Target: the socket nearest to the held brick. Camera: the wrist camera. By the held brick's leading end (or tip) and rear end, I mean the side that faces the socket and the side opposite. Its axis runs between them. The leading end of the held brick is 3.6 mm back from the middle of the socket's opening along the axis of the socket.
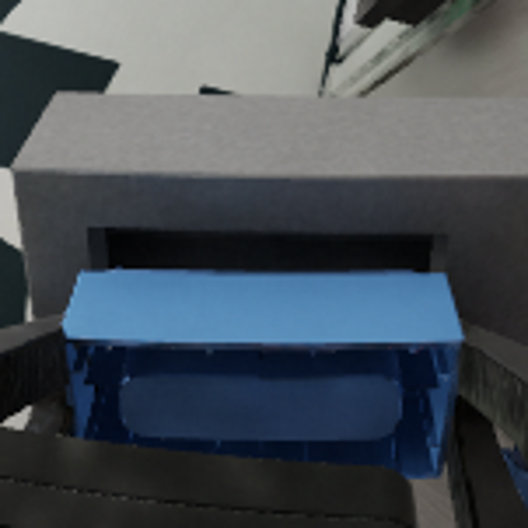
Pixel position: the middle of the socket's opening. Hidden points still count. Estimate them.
x=266, y=307

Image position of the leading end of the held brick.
x=262, y=328

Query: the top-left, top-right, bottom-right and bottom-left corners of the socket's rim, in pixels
x=86, y=226, x=449, y=232, x=430, y=374, x=101, y=367

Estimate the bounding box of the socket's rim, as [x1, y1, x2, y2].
[86, 226, 449, 374]

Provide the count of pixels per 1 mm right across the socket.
5.3

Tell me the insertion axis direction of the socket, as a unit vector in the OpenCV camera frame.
[0.07, -0.35, 0.94]

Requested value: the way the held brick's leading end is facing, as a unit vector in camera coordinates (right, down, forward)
[0.06, -0.33, 0.94]

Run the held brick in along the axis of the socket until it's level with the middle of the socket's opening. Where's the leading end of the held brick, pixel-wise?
x=263, y=316

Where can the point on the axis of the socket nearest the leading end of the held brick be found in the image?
x=265, y=319

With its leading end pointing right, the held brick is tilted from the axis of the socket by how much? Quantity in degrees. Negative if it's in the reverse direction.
-1

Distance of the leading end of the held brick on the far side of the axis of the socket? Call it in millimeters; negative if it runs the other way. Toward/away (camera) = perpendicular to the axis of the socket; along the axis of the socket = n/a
2.3
